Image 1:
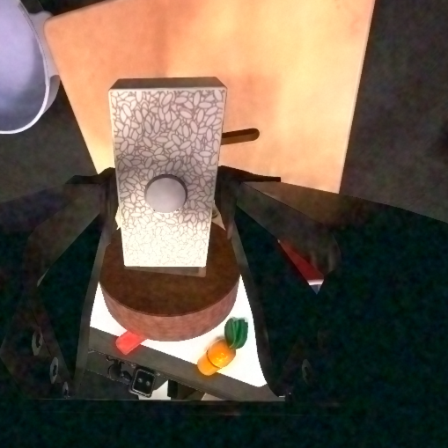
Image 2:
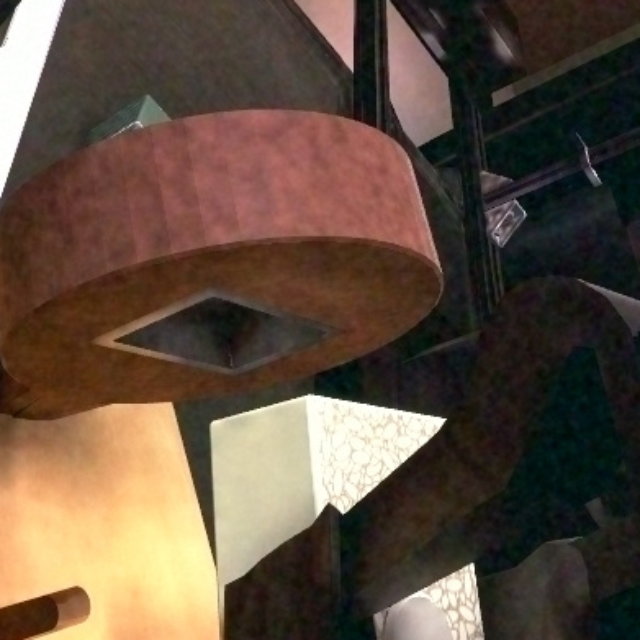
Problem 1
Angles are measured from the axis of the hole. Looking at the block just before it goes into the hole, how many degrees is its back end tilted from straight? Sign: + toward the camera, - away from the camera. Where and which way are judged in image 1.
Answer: -6°
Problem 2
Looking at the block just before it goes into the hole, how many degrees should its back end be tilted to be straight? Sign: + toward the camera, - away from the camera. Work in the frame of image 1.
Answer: +6°
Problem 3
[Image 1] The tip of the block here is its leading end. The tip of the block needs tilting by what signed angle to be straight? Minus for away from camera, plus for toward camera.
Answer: -6°
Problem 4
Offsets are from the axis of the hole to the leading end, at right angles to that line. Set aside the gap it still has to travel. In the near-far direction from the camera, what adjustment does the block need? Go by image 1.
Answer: Move it farther from the camera.
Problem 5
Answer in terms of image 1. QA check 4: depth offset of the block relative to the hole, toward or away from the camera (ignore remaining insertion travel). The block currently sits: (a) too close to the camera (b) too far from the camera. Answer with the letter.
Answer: a
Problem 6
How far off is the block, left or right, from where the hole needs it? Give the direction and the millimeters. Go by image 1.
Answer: 1.3 mm left
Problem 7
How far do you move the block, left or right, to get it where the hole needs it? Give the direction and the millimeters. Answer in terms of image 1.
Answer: 1.3 mm right
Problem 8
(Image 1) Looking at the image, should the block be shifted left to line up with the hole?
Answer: No
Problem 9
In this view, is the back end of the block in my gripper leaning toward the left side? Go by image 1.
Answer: No
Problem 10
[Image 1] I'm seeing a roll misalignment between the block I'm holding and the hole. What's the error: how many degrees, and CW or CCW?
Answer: 10° CCW
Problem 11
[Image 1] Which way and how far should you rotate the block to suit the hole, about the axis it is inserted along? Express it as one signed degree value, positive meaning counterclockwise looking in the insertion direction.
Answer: -10°
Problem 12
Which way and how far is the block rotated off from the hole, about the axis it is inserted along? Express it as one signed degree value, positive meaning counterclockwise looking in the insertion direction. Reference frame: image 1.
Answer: +10°
